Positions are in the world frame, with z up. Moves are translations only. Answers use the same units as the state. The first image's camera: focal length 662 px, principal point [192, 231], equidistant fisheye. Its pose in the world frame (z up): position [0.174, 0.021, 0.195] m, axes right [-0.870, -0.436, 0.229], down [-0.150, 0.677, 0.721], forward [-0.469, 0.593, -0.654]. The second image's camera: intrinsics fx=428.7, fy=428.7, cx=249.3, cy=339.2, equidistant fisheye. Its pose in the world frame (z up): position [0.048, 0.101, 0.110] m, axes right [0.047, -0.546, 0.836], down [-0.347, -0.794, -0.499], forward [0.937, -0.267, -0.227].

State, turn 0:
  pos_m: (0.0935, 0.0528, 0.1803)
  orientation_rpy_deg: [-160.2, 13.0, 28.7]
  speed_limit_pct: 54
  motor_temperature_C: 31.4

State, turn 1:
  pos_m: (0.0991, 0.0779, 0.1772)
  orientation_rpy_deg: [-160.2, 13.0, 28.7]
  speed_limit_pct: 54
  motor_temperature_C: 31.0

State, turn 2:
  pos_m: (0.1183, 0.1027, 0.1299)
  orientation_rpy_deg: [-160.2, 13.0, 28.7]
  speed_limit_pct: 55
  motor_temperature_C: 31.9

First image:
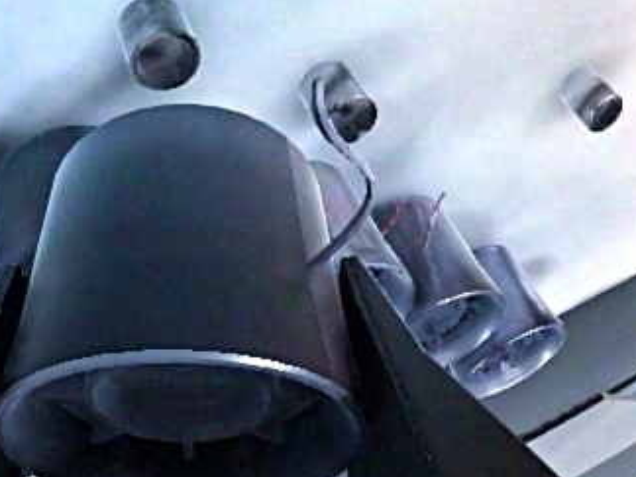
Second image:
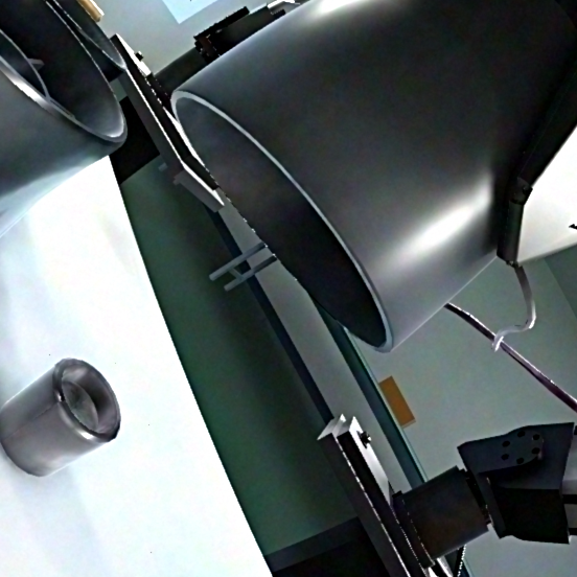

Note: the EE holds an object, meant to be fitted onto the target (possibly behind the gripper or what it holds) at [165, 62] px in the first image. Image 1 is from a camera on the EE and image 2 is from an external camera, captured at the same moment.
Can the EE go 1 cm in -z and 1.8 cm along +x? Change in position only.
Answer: (0.0180, 0.0000, -0.0100)
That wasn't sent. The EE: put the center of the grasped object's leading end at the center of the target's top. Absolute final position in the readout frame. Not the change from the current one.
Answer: (0.1159, 0.0959, 0.0853)
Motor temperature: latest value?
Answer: 31.9 C
